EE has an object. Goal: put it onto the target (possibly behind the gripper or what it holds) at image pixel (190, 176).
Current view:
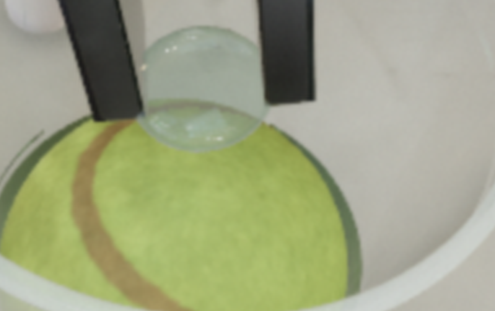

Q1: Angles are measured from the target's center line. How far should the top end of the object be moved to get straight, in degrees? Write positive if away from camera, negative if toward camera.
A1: +3°
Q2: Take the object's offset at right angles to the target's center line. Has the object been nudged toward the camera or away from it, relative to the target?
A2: Toward it
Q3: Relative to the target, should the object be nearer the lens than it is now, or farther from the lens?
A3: Farther
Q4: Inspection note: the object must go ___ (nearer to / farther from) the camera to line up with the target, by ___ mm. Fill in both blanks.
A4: Farther from, 3.5 mm
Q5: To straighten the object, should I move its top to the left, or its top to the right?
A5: Top to the right
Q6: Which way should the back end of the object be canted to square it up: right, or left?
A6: It should be canted right.
